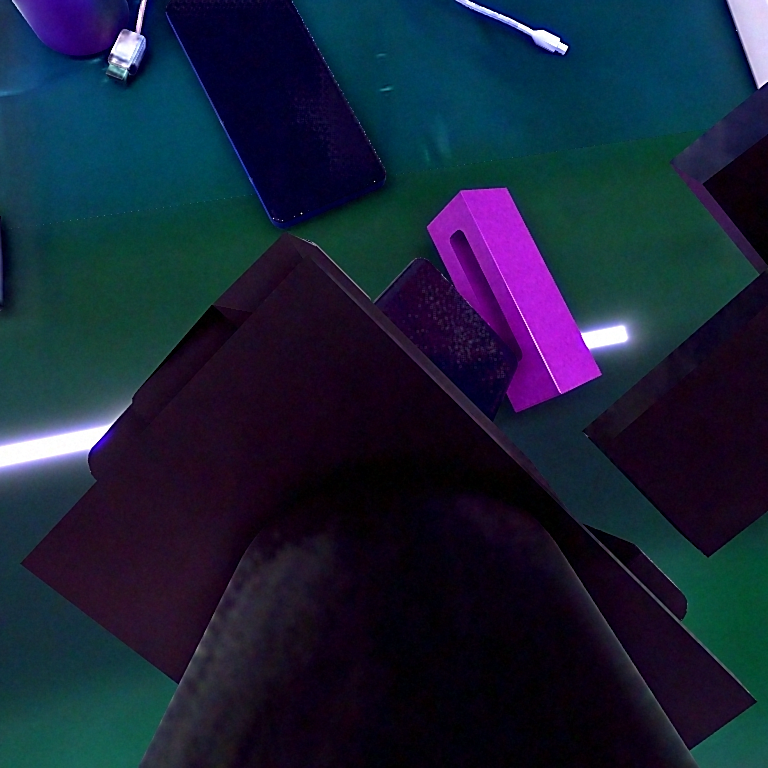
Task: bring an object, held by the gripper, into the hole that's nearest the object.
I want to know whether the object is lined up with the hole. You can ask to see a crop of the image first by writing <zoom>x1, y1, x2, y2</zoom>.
<zoom>340, 140, 640, 440</zoom>
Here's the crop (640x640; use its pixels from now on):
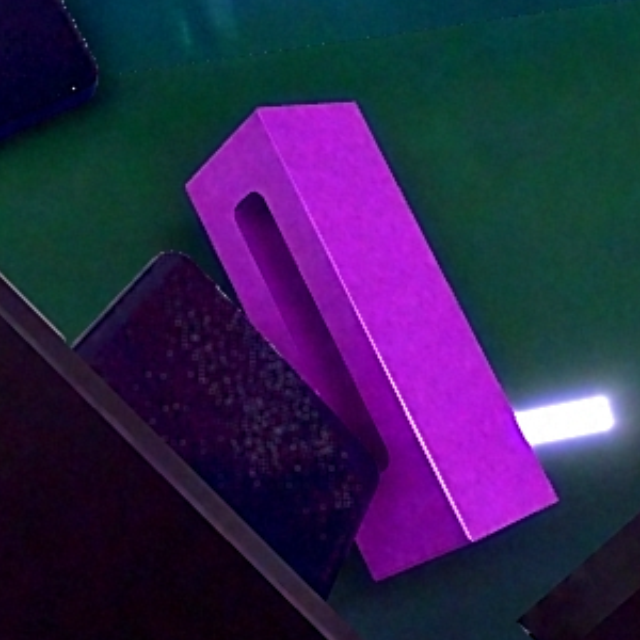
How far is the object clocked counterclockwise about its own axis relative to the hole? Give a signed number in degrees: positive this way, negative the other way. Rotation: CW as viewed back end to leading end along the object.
1
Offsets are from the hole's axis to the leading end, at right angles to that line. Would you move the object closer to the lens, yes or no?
No
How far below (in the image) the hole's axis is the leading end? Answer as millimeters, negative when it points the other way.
4.9
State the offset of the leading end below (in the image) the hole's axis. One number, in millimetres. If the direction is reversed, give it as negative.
4.9
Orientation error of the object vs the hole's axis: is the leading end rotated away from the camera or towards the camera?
Away
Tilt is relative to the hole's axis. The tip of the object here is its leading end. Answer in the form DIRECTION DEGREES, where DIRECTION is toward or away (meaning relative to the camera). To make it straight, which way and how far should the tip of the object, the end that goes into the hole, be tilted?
toward 16
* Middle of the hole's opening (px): [309, 333]
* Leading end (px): [273, 364]
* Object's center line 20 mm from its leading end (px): [243, 409]
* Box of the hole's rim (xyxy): [234, 194, 389, 477]
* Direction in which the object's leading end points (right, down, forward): [0.44, -0.59, 0.67]
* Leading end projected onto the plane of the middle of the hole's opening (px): [325, 350]
